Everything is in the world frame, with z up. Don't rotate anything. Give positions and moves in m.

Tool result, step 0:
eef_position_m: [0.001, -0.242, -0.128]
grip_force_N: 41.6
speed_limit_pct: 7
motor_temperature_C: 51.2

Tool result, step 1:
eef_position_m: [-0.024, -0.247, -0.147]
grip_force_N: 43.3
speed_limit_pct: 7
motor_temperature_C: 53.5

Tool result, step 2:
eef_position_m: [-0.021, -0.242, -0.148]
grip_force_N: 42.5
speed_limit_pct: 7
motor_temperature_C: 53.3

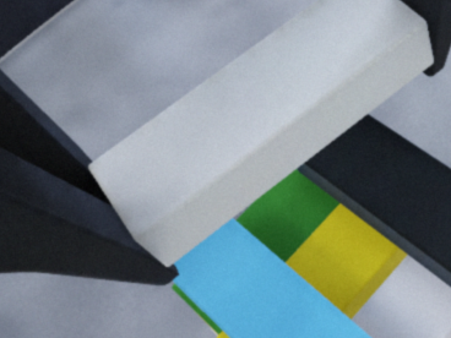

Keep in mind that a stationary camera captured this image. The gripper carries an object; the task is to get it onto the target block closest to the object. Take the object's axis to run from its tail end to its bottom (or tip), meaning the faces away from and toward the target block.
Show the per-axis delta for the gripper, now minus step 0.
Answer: [-0.022, 0.000, -0.020]
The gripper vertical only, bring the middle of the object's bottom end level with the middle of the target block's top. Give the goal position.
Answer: [-0.021, -0.242, -0.186]
